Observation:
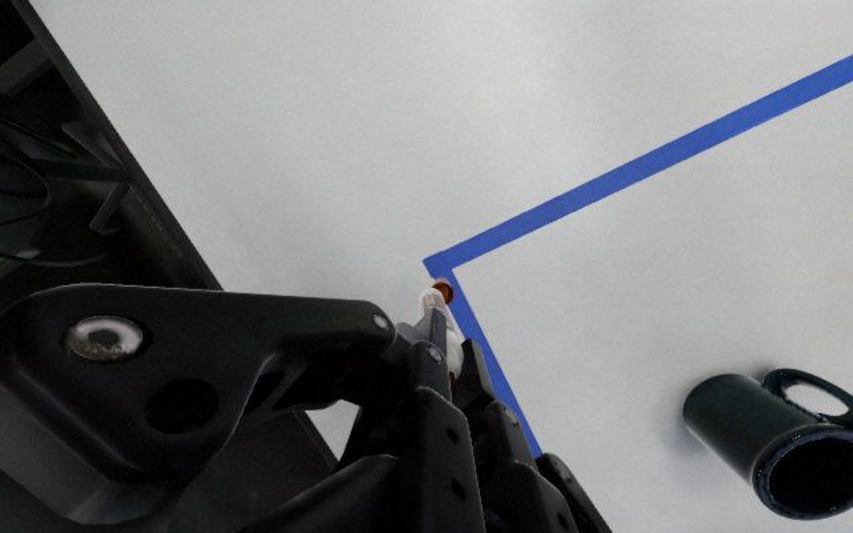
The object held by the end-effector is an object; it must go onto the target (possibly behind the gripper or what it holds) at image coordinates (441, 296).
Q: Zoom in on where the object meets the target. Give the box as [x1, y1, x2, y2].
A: [370, 230, 510, 370]
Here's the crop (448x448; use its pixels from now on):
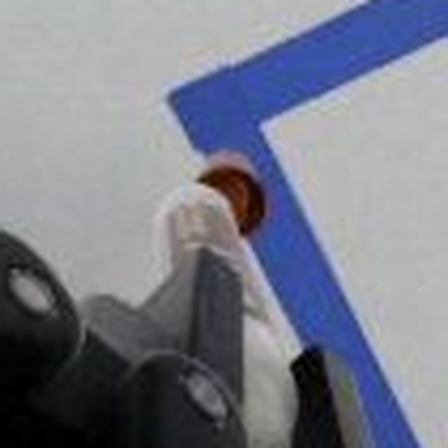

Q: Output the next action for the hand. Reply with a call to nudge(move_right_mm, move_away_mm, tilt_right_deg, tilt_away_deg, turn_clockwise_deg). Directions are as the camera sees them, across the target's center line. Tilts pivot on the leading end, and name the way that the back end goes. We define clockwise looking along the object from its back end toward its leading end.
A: nudge(7.7, -0.6, -5, 5, 0)

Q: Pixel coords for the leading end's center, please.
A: (193, 222)

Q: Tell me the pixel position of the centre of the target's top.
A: (227, 212)

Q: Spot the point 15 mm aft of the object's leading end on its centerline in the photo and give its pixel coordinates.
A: (197, 240)

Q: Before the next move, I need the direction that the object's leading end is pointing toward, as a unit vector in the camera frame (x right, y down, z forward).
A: [-0.04, -0.14, 0.99]

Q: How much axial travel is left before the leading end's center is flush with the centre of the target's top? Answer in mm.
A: Can't tell exactly at this size: about 0 to 19 mm. A closer look would settle it.

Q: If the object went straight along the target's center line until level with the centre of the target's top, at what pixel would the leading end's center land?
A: (194, 213)

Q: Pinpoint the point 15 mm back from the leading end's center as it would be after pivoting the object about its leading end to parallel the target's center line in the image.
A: (190, 246)
